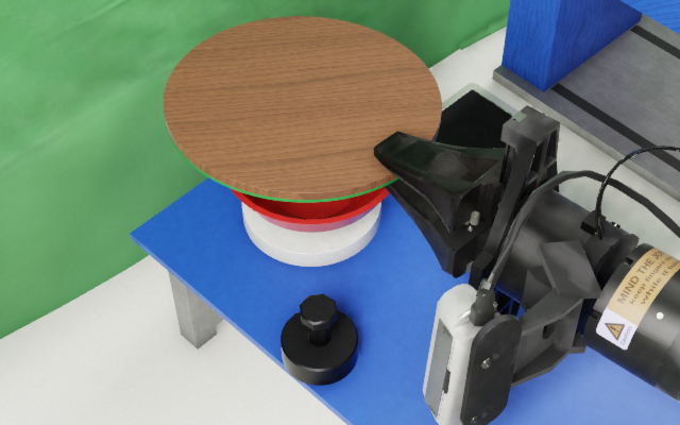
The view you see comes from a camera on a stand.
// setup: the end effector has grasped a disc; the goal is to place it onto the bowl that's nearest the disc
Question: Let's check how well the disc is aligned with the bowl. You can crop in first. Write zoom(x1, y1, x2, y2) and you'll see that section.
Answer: zoom(120, 0, 520, 400)
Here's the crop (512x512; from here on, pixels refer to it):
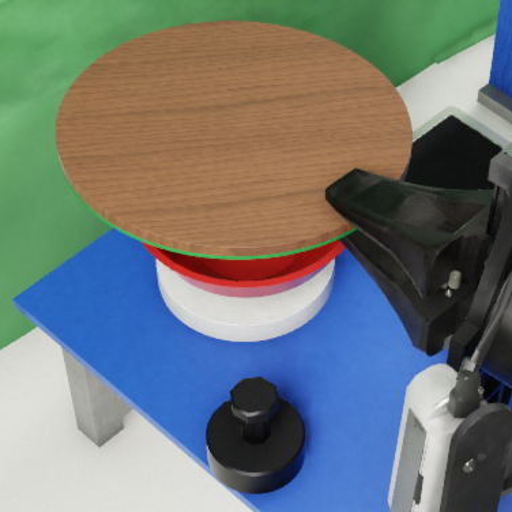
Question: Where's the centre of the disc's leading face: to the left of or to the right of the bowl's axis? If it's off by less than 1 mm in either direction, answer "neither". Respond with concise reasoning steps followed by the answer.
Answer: Leading end at (234, 136), bowl at (246, 196)
Gap along the axis ≈ 23.9 mm
Pushed straight on, it lands at (236, 174)
Its miss has a component of 9.7 px to the left
Scale that way ≈ 2.22 px/mm
Offset = 9.7 / 2.22 = 4.4 mm
Answer: Left
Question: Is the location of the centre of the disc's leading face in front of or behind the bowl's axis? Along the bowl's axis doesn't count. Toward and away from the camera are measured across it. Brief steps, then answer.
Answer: Leading end at (234, 136), bowl at (246, 196)
Gap along the axis ≈ 23.9 mm
Pushed straight on, it lands at (236, 174)
Its miss has a component of 23.0 px away from the viewer
Scale that way ≈ 1.6 px/mm
Offset = 23.0 / 1.6 = 14.4 mm
Answer: Behind
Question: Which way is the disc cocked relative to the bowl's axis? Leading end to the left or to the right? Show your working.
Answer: Leading end at (234, 136)
10 mm back along its center line: (235, 118)
If it were straight, that would be at (234, 119)
The difference has a component of 1.1 px to the right
At about 2.29 px/mm, that's 1.1 / 2.29 = 0.5 mm
Its top leans asin(0.5 / 10) = 3° that way, so its leading end points to the left
Answer: Left
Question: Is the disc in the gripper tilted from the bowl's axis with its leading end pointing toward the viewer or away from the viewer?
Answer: Toward
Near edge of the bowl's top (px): (250, 287)
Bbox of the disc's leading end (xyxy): [56, 33, 411, 258]
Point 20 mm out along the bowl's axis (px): (245, 165)
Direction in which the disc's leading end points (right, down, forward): [-0.04, 0.71, 0.71]
